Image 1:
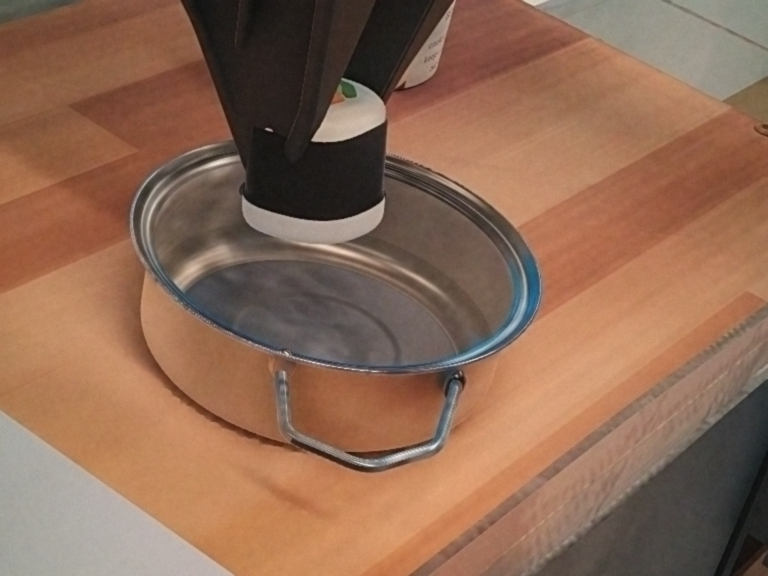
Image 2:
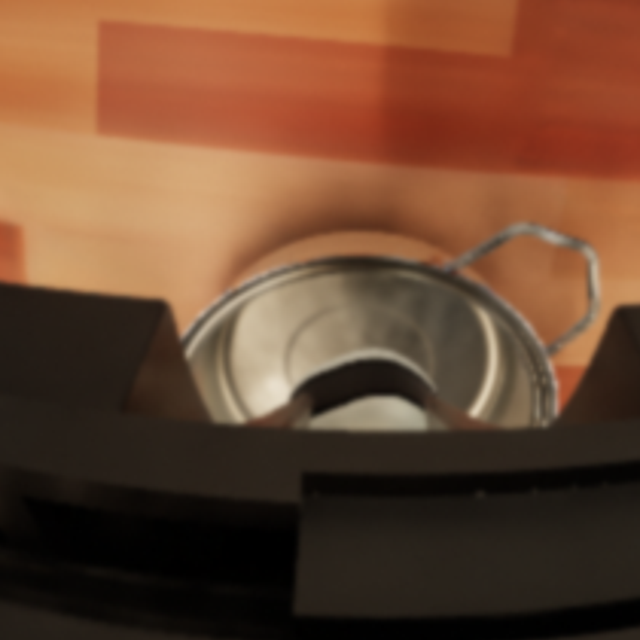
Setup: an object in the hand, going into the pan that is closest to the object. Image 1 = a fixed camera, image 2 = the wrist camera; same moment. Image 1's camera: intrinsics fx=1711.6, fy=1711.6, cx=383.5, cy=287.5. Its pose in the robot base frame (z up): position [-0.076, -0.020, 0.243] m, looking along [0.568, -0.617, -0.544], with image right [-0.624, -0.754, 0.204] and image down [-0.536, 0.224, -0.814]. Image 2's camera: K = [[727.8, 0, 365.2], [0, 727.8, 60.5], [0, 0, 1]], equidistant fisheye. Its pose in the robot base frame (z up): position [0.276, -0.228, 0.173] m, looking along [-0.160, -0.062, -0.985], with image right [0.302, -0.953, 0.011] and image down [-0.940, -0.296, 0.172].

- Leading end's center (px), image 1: (313,215)
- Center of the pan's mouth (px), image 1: (339,243)
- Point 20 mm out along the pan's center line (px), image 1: (355,171)
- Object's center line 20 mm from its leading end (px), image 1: (317,137)
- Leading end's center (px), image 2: (363,411)
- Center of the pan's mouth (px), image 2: (359,431)
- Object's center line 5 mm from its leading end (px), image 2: (363,420)
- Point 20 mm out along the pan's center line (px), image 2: (360,485)
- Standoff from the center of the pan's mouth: 3.0 mm
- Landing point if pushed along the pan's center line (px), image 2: (363,403)
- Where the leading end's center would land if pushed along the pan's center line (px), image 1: (311,226)
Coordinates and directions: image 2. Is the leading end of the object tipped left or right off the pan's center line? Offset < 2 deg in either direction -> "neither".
neither
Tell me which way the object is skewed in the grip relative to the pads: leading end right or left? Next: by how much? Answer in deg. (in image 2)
Left, 1 deg
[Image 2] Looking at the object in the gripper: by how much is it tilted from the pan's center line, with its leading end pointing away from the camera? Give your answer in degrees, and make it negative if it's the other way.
10
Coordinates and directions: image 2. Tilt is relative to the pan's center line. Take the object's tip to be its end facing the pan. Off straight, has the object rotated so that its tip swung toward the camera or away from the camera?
Away from the camera
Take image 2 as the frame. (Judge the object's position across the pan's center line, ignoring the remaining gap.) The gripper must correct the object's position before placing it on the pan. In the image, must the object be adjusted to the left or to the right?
To the left
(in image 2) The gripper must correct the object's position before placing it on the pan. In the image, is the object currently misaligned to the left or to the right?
To the right
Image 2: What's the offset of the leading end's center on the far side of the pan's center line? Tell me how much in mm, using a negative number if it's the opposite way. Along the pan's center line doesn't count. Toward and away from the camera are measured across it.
-8.8
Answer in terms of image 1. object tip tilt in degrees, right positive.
9
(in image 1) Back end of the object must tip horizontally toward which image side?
Right
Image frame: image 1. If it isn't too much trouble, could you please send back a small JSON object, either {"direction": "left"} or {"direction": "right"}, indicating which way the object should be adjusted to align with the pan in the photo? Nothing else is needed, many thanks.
{"direction": "right"}
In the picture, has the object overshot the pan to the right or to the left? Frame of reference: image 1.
It has overshot to the left.
